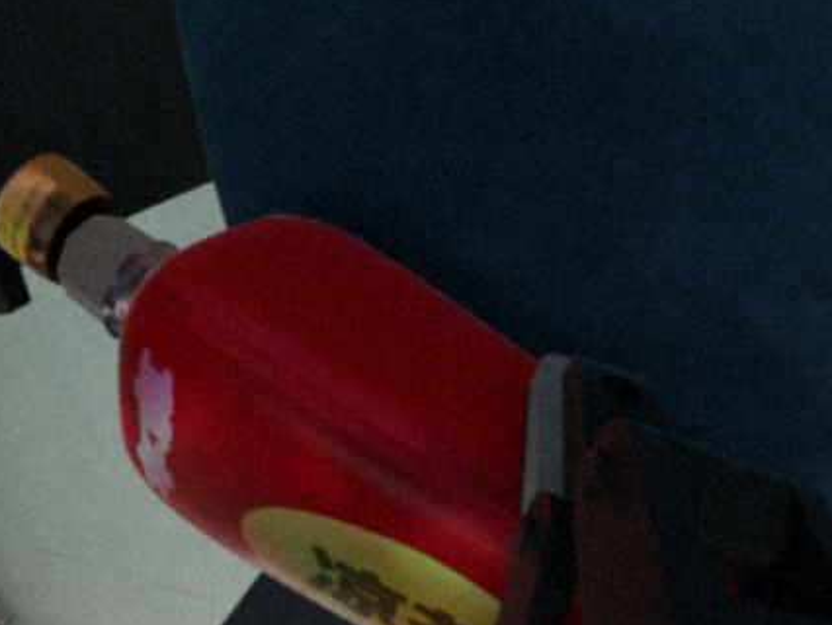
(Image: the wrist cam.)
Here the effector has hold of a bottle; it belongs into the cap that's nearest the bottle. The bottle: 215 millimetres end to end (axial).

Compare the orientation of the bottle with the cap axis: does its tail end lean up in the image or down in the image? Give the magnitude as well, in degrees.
1° up
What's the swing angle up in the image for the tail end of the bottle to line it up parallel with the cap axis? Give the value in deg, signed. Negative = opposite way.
-1
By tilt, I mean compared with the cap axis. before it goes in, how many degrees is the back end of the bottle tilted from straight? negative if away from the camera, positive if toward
+10°
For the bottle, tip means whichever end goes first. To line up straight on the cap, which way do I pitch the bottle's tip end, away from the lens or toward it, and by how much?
Toward the lens, 10°
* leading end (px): (93, 256)
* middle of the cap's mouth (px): (82, 240)
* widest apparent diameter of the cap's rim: 97 px
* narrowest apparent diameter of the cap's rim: 52 px
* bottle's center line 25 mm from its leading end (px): (150, 297)
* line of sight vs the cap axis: 55°
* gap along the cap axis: 6 mm
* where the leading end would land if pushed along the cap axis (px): (78, 245)
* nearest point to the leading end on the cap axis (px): (97, 251)
